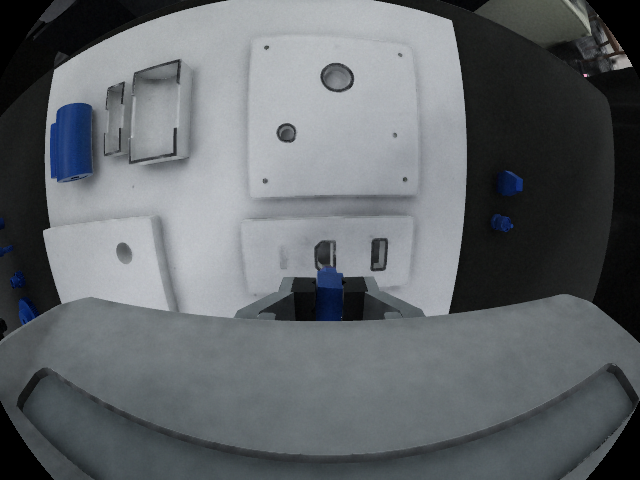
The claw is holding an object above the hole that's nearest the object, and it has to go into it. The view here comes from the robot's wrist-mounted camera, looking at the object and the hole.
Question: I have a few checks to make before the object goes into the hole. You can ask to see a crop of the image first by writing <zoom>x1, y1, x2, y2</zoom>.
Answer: <zoom>270, 220, 370, 320</zoom>
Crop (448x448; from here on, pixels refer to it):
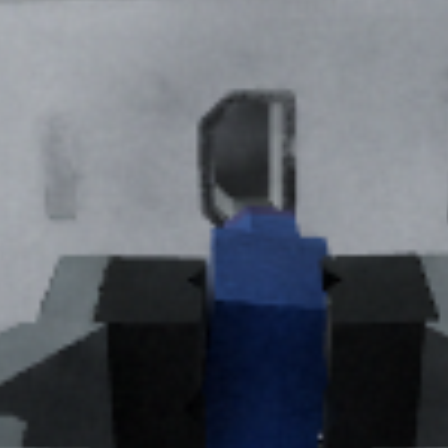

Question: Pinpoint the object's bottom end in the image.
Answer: [249, 274]

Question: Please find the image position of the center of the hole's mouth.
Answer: [248, 166]

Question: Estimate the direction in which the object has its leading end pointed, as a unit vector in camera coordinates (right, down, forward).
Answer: [-0.06, -0.29, 0.96]

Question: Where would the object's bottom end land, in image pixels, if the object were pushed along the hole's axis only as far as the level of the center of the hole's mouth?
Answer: [224, 181]

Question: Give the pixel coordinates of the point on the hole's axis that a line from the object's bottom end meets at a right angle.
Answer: [279, 256]
